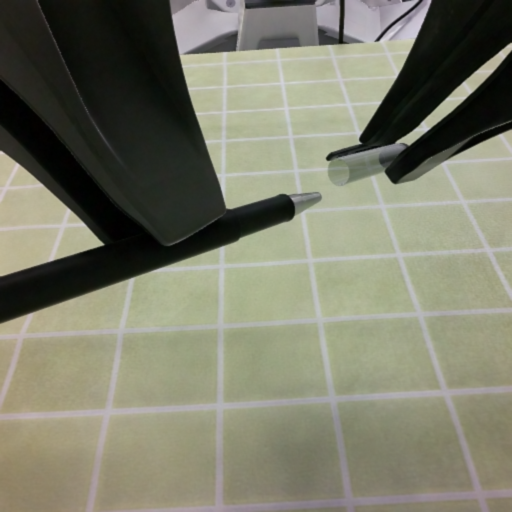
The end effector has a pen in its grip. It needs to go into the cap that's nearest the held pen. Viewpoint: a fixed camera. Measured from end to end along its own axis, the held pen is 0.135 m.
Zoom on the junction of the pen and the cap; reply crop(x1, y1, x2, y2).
crop(230, 110, 400, 280)
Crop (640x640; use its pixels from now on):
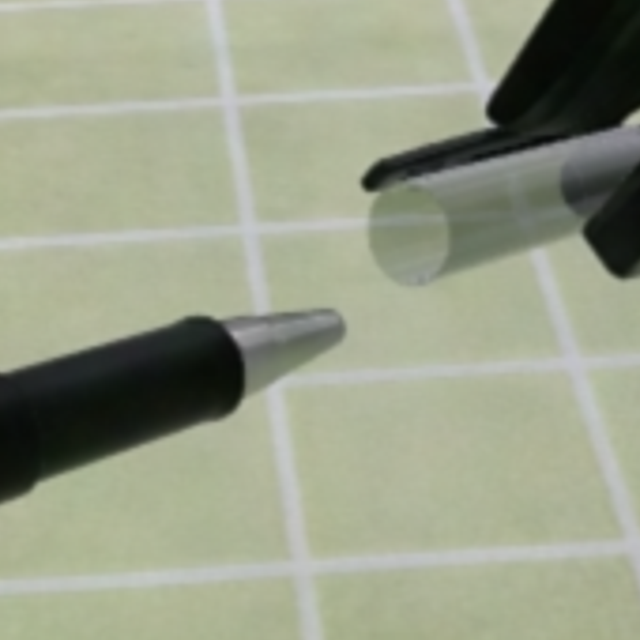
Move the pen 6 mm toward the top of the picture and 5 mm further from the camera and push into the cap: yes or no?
Yes. It's already straight, so go ahead.
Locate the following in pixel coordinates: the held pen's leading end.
[333, 326]
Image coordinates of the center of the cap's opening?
[408, 234]
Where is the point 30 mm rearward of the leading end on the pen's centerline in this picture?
[70, 411]
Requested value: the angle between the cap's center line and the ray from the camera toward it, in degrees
38°
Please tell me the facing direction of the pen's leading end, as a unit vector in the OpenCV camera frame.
[0.73, -0.29, 0.62]
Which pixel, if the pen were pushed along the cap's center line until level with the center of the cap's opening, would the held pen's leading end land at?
[465, 284]
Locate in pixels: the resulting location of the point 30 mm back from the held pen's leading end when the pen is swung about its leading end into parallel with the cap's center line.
[72, 410]
